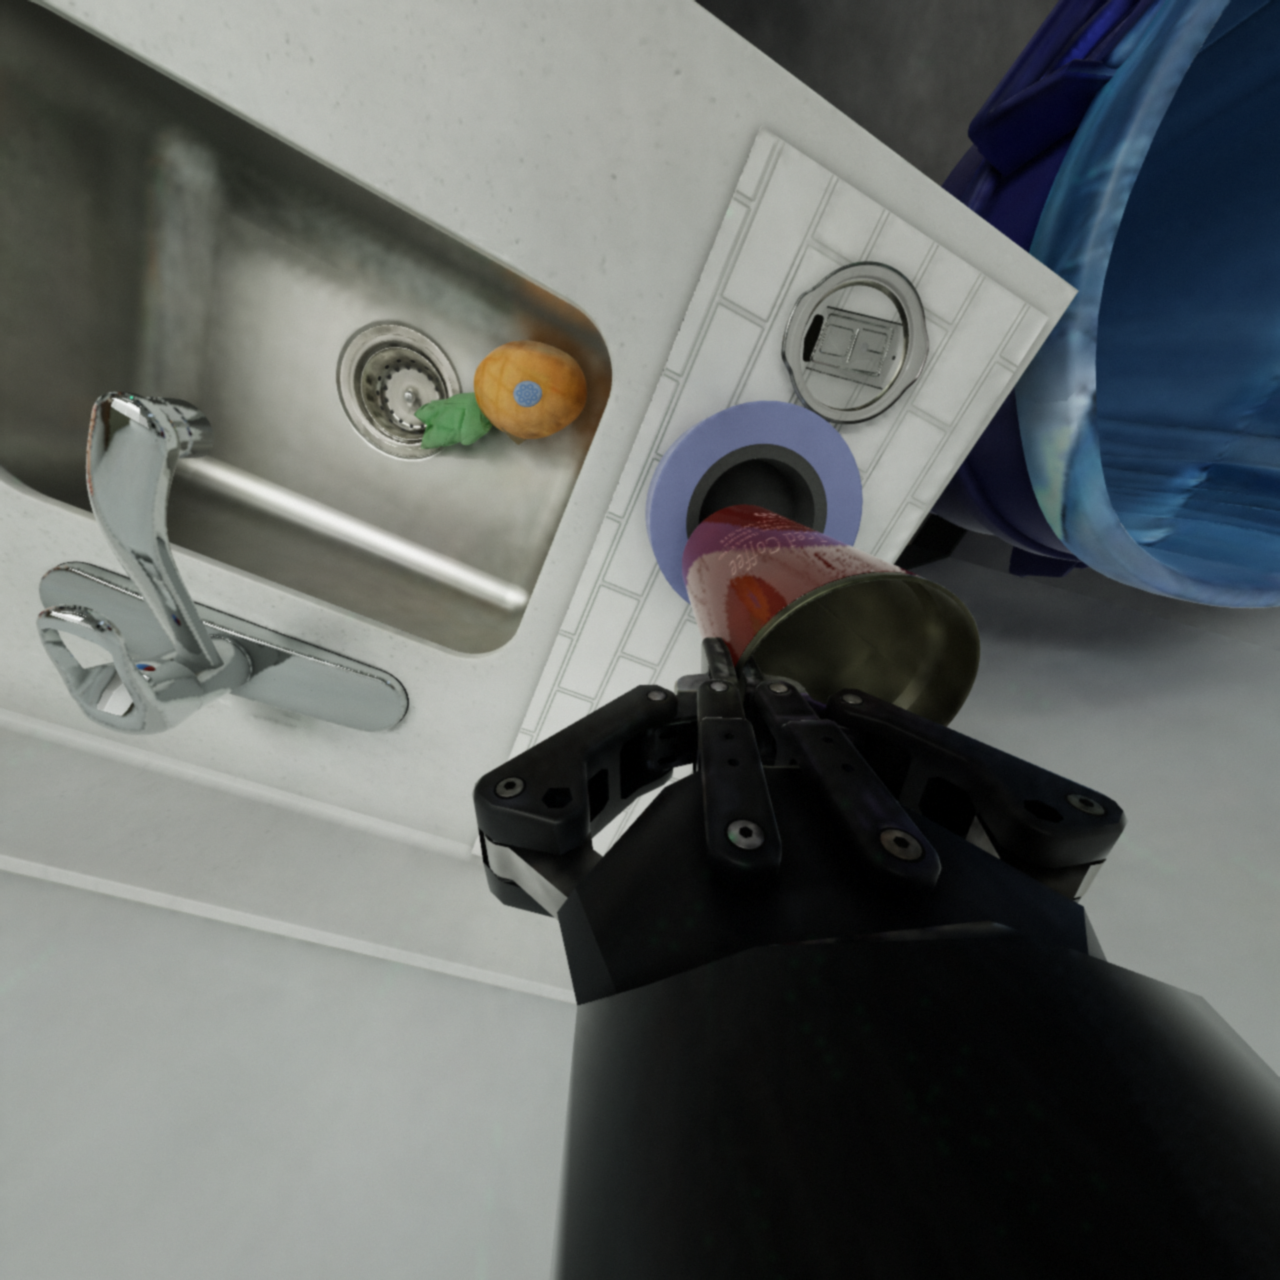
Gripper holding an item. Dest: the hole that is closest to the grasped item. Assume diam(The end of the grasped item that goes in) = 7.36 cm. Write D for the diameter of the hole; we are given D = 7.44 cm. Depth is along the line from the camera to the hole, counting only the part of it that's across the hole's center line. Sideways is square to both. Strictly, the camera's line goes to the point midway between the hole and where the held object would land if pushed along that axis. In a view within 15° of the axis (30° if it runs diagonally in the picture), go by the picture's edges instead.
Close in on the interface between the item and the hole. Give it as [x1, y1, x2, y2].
[600, 370, 970, 740]
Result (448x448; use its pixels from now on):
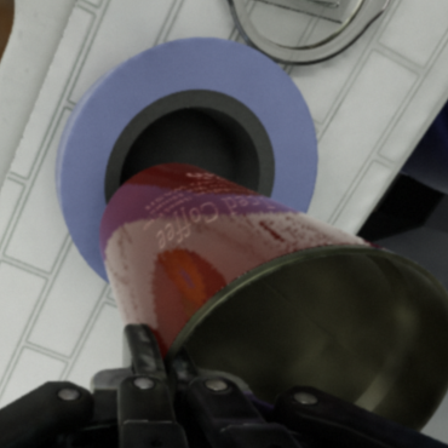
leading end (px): (165, 231)
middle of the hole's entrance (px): (189, 183)
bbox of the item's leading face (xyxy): [98, 162, 231, 292]
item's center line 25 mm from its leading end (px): (180, 248)
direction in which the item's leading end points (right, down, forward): [-0.10, -0.48, 0.87]
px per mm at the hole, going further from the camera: 1.8
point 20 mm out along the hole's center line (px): (201, 188)
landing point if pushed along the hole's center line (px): (157, 225)

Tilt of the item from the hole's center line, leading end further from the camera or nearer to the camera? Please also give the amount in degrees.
nearer, 5.9 degrees

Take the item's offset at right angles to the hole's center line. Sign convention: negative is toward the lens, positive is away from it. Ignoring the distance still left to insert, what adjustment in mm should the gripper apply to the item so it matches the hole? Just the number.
2.5

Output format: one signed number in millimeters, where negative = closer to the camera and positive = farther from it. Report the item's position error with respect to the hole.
-2.5

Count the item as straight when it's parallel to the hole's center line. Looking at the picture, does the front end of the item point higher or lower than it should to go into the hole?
higher

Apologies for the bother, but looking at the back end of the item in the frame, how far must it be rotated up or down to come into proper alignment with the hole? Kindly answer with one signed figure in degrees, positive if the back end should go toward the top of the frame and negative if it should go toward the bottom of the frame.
+4.7°
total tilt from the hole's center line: 7.6 degrees
